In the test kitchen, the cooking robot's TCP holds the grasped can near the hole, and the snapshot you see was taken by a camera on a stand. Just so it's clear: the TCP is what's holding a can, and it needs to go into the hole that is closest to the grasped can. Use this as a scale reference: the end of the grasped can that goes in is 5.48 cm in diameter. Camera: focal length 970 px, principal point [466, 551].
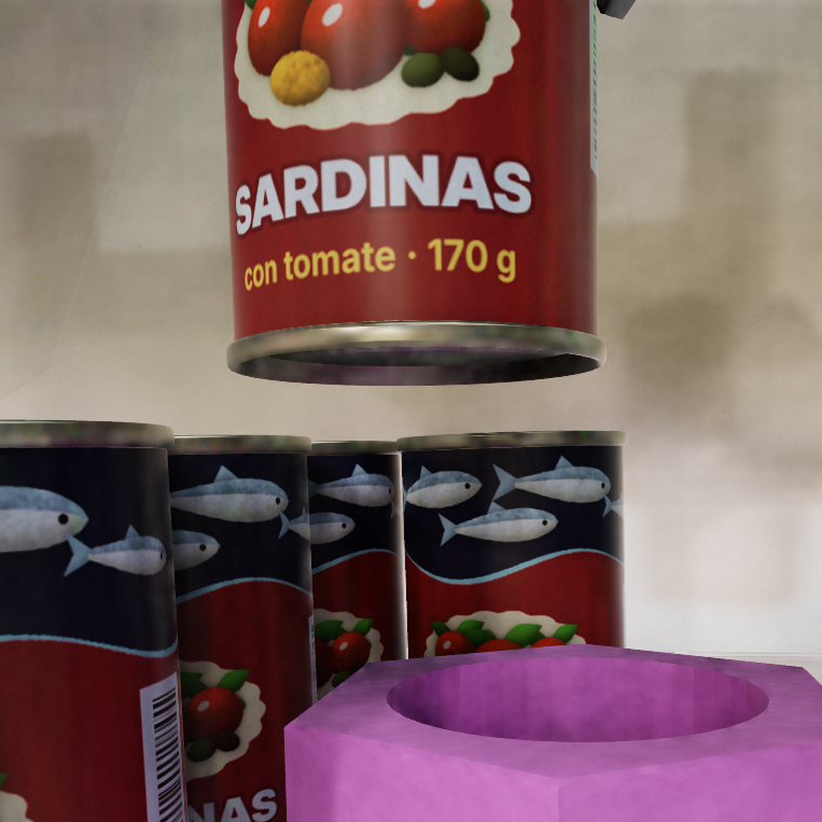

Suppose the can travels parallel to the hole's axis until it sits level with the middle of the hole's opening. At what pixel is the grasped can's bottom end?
[425, 699]
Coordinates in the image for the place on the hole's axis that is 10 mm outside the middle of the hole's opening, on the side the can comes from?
[573, 627]
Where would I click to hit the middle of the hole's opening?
[573, 691]
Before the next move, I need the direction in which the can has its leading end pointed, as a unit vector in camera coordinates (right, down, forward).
[0.02, 1.00, 0.08]
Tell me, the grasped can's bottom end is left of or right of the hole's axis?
Left
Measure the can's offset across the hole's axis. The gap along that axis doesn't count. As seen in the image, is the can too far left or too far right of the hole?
Too far left
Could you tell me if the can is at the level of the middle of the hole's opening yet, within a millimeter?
No
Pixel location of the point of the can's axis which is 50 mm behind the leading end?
[411, 16]
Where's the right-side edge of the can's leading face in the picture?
[605, 366]
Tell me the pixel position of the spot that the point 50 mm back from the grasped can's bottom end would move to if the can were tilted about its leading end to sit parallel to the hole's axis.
[410, 18]
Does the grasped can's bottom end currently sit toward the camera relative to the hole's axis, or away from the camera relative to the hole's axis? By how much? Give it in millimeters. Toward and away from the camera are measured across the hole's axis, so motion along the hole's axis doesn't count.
Toward, 4.0 mm
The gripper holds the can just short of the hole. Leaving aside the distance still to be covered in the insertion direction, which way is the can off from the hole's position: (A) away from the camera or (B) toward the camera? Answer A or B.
B
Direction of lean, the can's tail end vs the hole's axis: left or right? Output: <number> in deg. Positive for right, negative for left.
0
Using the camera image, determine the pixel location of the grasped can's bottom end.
[418, 370]
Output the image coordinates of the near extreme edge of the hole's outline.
[591, 742]
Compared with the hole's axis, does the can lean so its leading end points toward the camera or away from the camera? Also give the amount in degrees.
Away, 1°
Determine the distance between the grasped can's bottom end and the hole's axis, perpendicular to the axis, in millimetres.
23.0 mm
